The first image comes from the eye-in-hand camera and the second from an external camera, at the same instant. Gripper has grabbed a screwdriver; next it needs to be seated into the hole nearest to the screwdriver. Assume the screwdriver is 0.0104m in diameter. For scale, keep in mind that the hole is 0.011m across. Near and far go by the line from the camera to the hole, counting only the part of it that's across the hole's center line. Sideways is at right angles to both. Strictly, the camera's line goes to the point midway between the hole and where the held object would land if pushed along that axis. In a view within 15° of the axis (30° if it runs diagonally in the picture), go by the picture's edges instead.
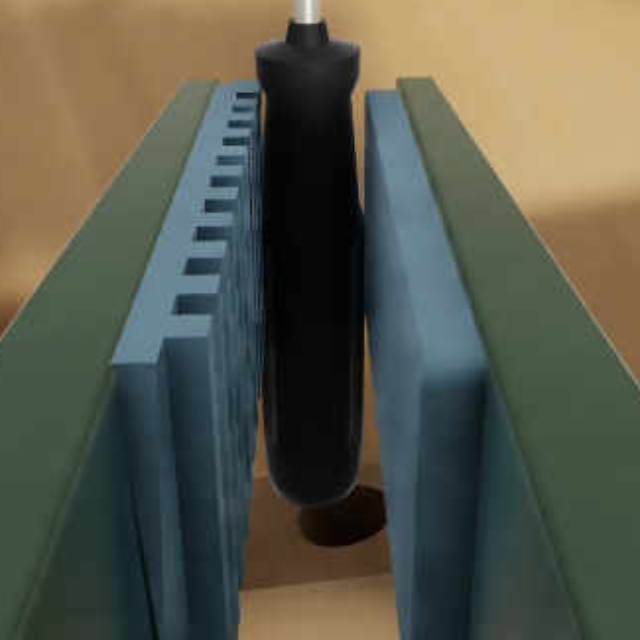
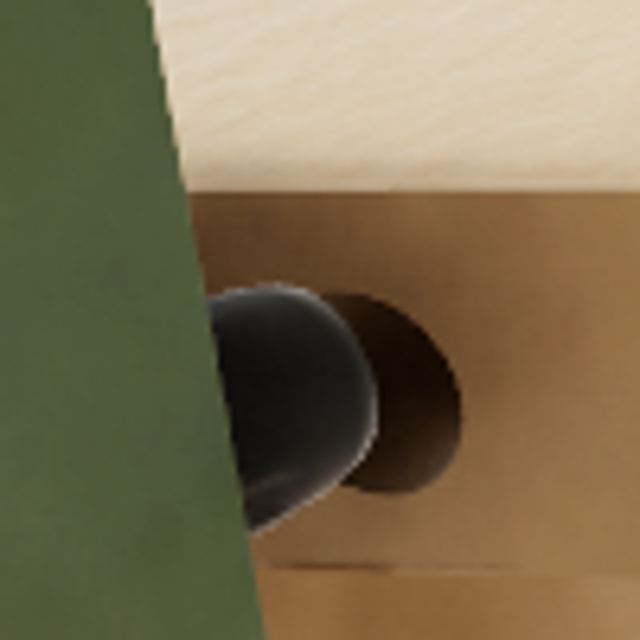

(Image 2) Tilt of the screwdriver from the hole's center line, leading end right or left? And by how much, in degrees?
12.9 deg right

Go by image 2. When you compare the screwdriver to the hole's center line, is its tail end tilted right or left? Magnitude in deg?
12.9 deg left

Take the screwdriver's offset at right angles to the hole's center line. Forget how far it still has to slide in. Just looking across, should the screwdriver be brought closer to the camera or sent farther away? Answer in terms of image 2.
farther away

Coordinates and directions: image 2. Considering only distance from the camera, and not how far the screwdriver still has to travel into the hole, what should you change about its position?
Move it farther from the camera
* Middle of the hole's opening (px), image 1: (344, 514)
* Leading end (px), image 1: (314, 482)
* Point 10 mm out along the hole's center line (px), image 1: (329, 436)
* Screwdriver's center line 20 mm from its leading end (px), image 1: (311, 322)
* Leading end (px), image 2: (312, 377)
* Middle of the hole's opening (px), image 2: (363, 396)
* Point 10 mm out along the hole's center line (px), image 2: (274, 487)
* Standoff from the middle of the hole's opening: 7 mm
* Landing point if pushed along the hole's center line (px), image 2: (377, 313)
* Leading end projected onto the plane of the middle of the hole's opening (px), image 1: (326, 541)

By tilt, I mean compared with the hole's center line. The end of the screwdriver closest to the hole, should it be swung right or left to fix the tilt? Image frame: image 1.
It should be swung right.

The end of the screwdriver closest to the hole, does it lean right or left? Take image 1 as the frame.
It leans left.
